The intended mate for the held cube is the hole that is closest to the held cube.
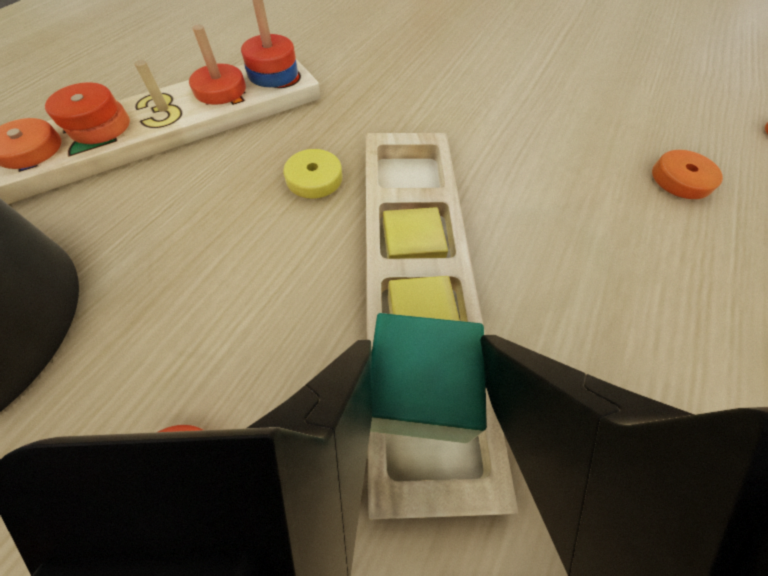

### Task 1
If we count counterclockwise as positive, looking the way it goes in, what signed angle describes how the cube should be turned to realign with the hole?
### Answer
8.3°
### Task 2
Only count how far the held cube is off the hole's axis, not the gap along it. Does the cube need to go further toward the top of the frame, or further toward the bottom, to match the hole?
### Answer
Further toward the bottom
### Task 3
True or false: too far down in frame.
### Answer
False
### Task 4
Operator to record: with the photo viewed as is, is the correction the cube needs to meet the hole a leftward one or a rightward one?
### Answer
Rightward
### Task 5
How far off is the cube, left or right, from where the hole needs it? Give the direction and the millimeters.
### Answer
8.0 mm left
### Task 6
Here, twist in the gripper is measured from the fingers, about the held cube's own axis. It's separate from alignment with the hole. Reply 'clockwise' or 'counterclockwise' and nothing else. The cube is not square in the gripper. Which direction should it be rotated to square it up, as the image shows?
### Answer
counterclockwise
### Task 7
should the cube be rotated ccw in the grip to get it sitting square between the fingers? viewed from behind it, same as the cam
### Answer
yes
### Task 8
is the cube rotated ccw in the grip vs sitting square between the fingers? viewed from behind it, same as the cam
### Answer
no
